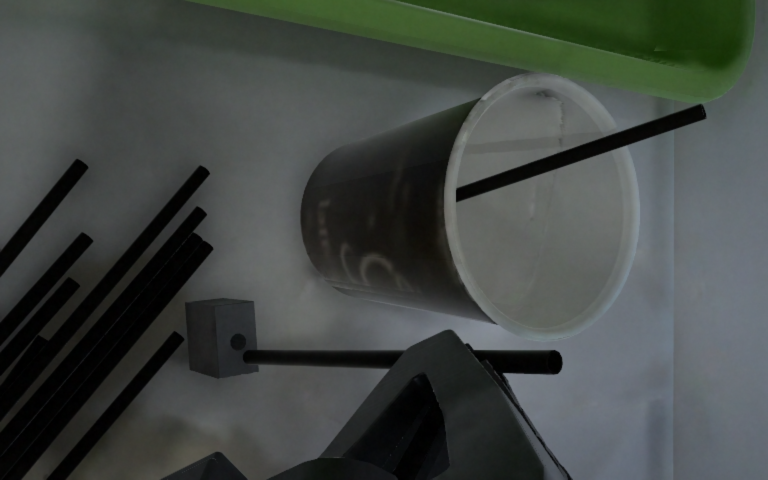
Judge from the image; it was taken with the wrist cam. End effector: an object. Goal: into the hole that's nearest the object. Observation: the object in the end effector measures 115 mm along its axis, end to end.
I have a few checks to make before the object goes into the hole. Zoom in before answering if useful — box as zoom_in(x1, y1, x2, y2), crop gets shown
zoom_in(210, 310, 310, 410)
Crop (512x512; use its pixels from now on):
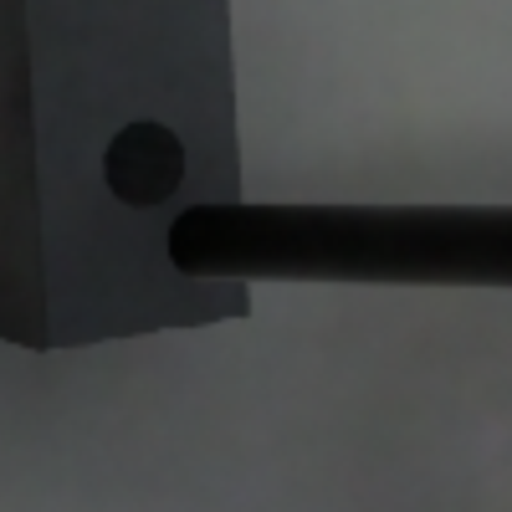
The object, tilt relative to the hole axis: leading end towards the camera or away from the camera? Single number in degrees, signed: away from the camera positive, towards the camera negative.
-1
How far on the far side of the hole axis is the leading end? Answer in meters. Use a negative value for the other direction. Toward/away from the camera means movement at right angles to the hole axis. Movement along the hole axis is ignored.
0.0044
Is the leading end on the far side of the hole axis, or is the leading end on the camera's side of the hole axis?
Far side
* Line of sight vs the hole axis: 25°
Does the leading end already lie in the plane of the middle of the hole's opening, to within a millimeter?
Yes
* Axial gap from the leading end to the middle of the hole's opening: 0.0003 m
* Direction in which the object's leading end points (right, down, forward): [-0.59, 0.11, 0.80]
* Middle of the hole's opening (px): (144, 163)
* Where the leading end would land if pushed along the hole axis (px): (199, 241)
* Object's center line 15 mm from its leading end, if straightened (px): (322, 270)
